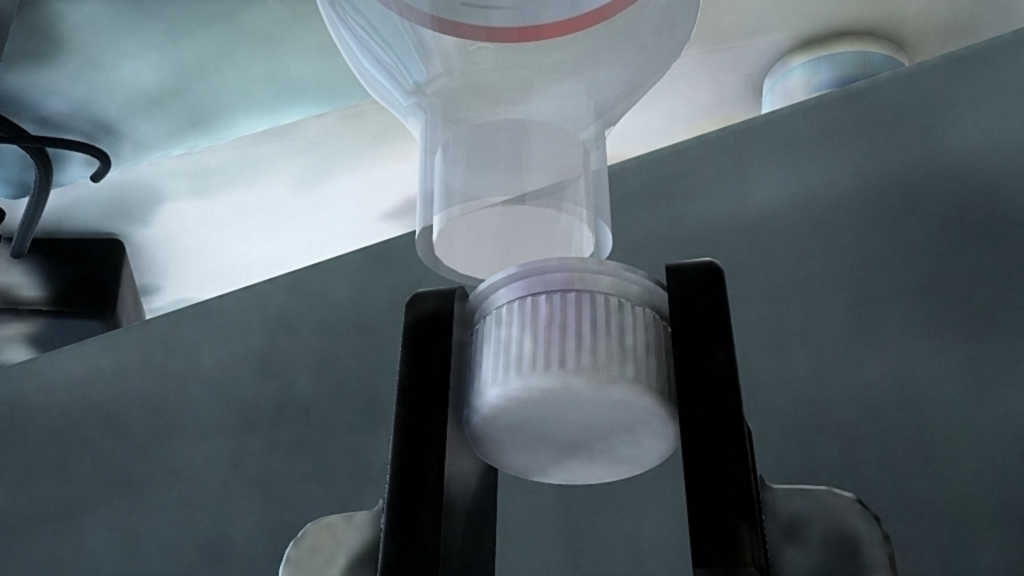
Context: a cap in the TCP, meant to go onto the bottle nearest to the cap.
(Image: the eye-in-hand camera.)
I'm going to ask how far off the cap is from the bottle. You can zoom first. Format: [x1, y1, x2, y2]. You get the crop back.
[380, 90, 820, 530]
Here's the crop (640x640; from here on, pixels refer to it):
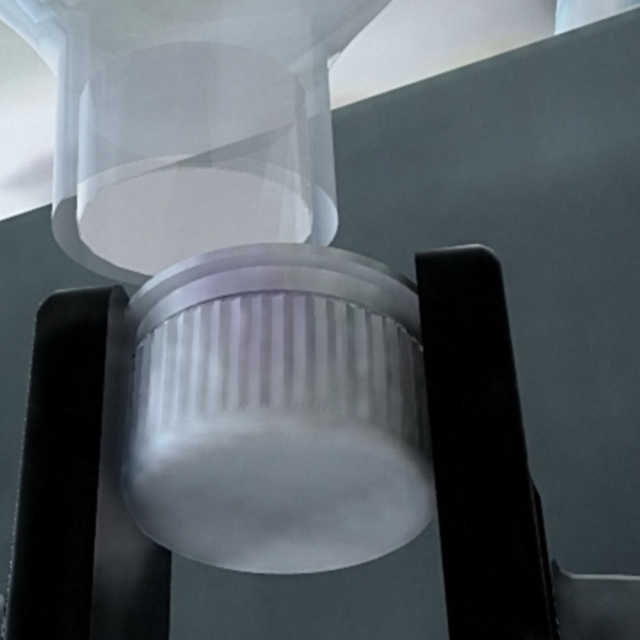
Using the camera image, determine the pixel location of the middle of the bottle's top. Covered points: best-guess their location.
(195, 228)
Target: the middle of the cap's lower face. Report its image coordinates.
(279, 337)
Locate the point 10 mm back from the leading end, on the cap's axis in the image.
(279, 438)
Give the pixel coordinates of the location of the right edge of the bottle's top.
(313, 224)
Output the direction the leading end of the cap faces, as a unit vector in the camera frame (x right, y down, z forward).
[0.04, -0.80, 0.59]
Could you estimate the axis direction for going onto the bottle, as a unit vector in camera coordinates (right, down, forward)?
[-0.02, -0.90, 0.44]
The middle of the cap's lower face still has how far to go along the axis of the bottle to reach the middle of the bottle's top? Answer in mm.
14.3 mm
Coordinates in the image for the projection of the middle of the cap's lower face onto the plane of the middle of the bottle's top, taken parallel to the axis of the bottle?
(272, 191)
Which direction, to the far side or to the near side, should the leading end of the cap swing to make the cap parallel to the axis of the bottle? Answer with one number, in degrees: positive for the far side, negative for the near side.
-11
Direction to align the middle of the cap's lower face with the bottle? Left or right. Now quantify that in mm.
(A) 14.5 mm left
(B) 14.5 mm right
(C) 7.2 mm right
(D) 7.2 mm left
D
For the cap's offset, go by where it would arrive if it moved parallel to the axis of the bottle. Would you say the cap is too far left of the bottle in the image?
No
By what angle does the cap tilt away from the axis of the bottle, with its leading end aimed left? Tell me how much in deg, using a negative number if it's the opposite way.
-3
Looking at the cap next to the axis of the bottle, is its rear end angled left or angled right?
Left
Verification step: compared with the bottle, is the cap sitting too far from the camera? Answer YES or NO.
NO
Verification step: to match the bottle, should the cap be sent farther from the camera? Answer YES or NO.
YES
